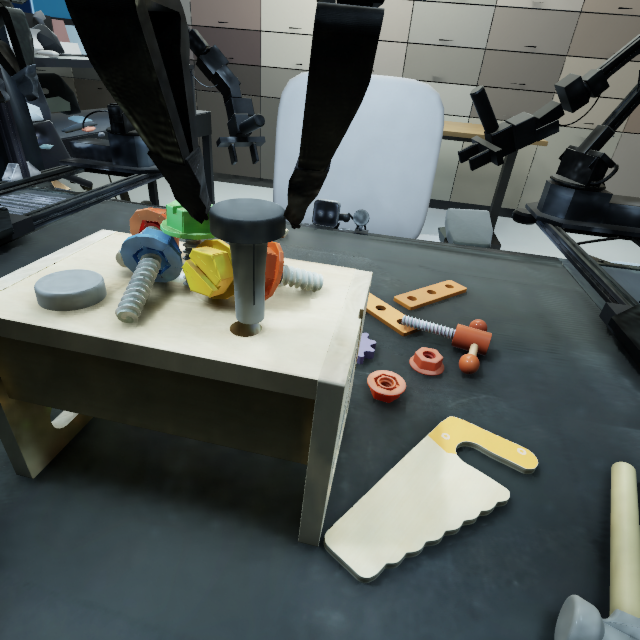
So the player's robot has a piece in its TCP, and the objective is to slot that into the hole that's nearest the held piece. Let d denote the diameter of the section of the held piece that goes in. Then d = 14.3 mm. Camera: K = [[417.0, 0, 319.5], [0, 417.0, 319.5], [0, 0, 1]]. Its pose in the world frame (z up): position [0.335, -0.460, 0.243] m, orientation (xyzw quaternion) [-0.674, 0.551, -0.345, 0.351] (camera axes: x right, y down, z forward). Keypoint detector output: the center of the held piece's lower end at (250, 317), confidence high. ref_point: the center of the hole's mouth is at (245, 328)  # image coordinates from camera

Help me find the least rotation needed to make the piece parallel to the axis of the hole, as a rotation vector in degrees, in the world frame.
[0, 1, 0]
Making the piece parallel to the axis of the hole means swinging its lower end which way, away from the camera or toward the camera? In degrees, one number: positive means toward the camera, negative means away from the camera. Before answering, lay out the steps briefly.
If it were straight, the piece would be seen about 59° from end-on
It's seen about 58° from end-on
Its upper end leans 59 - 58 = 1° toward the camera, so its lower end points away from the camera
So: 1
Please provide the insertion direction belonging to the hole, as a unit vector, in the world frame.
[0.00, 0.00, -1.00]
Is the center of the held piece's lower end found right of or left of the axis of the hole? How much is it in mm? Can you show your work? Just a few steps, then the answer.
Lower end at (250, 317), hole at (245, 328)
Gap along the axis ≈ 7.7 mm
Pushed straight in, it lands at (250, 330)
Its miss has a component of 4.5 px right
Scale that way ≈ 1.99 px/mm
Offset = 4.5 / 1.99 = 2.3 mm
So: 2.3 mm right
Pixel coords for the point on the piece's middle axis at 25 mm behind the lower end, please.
(249, 271)
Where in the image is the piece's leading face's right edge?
(264, 316)
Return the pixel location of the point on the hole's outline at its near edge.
(245, 336)
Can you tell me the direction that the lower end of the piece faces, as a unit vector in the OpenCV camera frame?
[-0.07, 0.84, 0.54]
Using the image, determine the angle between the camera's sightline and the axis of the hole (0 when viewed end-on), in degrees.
58
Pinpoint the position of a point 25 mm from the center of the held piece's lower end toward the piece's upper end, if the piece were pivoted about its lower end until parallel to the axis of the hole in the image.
(249, 271)
